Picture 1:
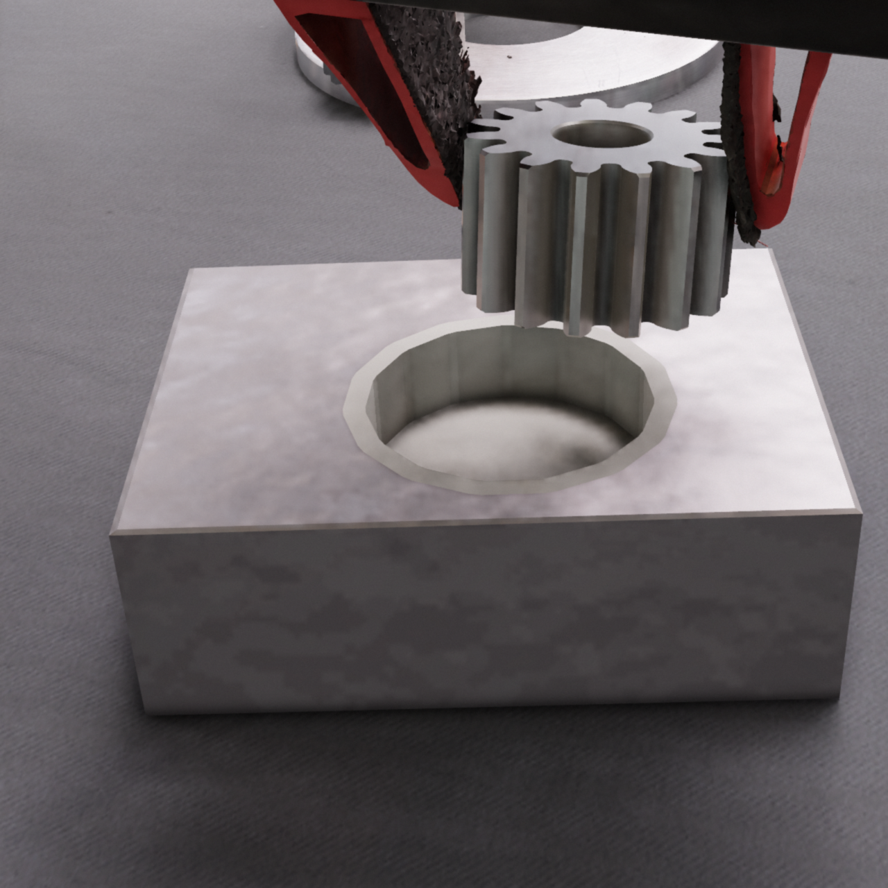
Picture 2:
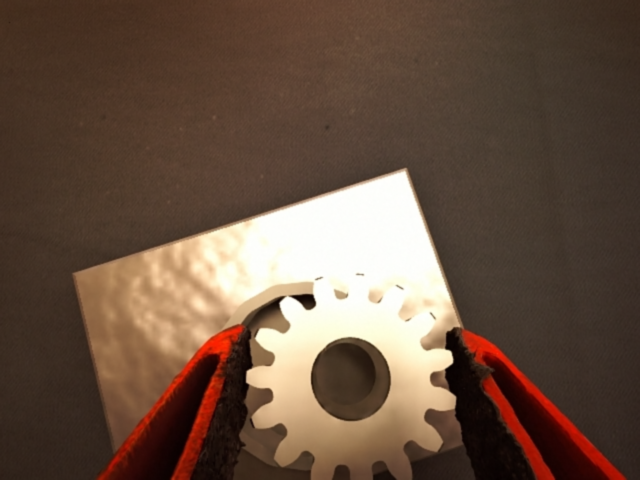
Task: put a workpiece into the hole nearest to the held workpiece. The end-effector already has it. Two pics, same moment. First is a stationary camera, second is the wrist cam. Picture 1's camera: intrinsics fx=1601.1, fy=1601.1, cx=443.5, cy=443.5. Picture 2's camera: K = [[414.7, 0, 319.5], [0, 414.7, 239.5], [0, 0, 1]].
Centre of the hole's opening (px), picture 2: (300, 373)
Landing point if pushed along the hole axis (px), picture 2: (344, 360)
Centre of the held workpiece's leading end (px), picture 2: (345, 373)
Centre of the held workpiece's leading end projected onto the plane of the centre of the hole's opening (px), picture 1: (592, 396)
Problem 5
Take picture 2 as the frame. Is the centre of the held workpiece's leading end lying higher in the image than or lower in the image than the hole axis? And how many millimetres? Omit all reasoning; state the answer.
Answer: Higher, 3.8 mm
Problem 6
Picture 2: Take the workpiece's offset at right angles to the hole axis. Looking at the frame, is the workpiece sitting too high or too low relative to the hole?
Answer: Too high
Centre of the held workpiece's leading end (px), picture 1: (593, 288)
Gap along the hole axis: 20.5 mm
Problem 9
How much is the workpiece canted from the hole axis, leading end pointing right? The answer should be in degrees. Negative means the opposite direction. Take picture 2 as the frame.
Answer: -1
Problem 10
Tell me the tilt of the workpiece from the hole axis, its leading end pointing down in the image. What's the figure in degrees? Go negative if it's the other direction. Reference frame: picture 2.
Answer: 8
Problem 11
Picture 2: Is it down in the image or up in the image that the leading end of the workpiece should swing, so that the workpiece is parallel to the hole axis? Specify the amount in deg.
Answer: Up, 8°
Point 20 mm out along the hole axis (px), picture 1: (506, 292)
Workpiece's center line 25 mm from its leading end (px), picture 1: (601, 135)
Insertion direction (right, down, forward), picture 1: [0.04, 0.83, 0.56]
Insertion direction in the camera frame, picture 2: [0.03, 0.13, 0.99]
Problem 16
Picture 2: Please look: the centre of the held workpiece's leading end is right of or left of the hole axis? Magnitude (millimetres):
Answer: Right, 13.4 mm
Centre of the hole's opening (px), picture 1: (509, 397)
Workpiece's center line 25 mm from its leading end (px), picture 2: (350, 378)
